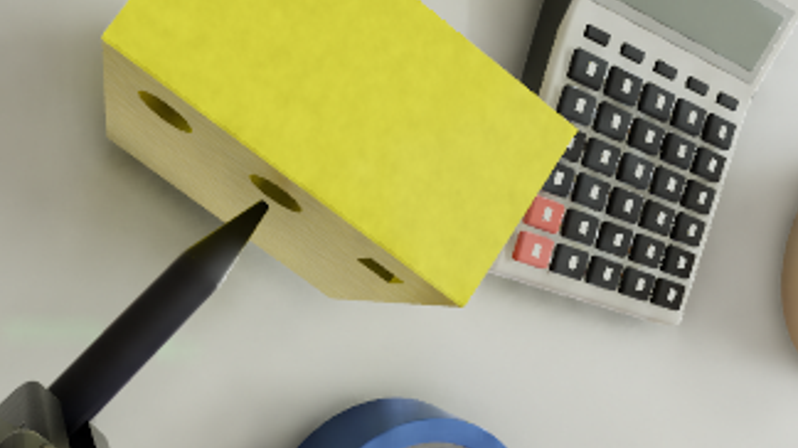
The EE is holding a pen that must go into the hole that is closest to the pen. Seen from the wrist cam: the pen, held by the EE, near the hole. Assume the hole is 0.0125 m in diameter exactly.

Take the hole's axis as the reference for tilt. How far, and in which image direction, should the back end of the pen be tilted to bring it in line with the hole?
8.9° to the right
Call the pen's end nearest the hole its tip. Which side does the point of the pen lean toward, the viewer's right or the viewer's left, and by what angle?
The viewer's right, 8.9°
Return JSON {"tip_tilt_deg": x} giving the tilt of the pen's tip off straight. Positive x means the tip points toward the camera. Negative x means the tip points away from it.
{"tip_tilt_deg": -8.2}
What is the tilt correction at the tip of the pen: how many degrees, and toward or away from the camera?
8.2° toward the camera
